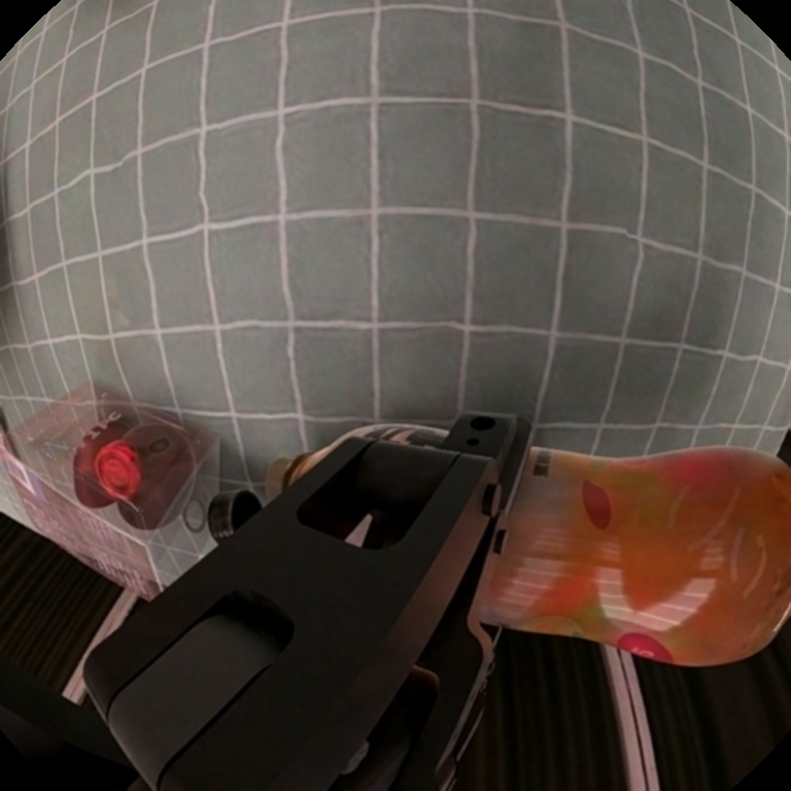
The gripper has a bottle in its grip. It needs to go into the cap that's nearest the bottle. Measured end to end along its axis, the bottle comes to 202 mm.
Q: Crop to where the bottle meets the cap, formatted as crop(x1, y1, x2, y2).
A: crop(150, 370, 350, 570)
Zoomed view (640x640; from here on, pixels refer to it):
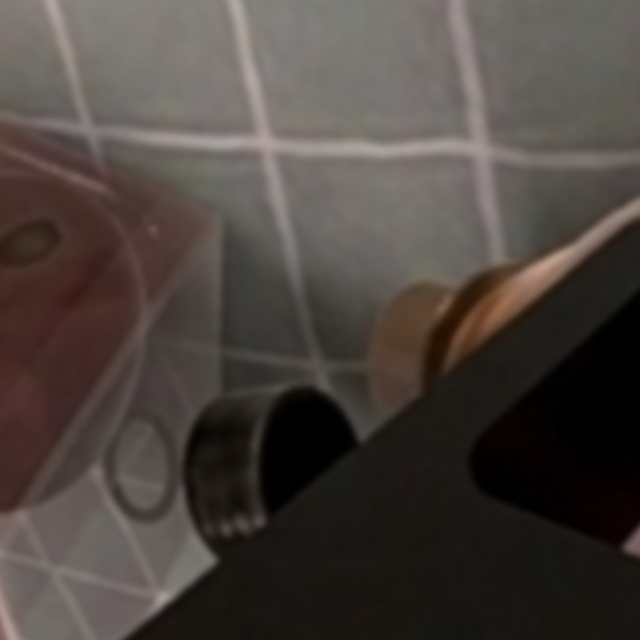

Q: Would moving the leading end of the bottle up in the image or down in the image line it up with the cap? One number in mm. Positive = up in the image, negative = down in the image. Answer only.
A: -17.2

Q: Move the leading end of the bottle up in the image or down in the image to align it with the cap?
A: Down

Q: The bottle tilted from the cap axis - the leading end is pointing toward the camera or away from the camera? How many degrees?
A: Away, 15°

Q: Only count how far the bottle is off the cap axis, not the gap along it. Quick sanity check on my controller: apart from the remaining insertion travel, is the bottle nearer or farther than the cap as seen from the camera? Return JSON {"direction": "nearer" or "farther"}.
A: {"direction": "nearer"}

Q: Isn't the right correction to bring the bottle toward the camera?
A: No

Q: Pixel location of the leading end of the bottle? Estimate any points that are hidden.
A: [422, 353]

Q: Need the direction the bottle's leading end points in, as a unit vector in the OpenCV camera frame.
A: [-0.88, -0.06, 0.48]

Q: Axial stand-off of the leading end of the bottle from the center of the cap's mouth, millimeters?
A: 32.2 mm

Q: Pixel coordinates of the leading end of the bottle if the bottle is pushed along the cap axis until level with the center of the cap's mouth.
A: [254, 377]

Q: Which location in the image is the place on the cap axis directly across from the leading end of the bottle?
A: [481, 462]
